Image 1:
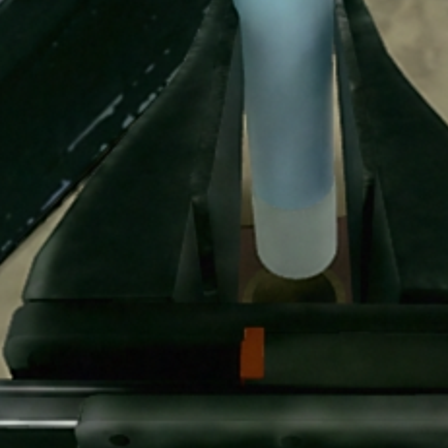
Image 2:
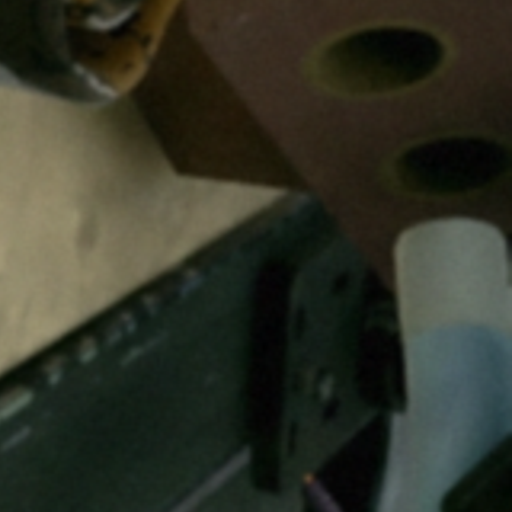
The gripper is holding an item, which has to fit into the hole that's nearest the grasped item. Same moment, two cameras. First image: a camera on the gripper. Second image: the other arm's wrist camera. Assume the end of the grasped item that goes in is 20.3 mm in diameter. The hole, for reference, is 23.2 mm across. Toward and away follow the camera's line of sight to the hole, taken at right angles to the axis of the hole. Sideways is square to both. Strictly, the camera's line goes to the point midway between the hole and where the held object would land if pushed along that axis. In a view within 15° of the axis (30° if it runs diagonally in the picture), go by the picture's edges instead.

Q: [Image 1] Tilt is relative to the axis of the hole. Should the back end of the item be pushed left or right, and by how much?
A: Left, 2°
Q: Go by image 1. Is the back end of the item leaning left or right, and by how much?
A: Right, 2°
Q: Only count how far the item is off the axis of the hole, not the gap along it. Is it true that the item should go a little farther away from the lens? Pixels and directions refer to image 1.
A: No
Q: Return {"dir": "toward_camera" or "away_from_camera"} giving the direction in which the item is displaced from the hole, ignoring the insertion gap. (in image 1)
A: {"dir": "away_from_camera"}
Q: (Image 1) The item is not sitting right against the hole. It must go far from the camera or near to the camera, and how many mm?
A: Near to the camera, by 2.2 mm.
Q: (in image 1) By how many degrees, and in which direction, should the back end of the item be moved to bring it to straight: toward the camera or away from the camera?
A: 3°, toward the camera
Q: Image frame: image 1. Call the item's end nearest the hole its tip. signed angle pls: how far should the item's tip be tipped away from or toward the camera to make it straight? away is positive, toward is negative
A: +3°
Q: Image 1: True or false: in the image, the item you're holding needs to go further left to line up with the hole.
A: True
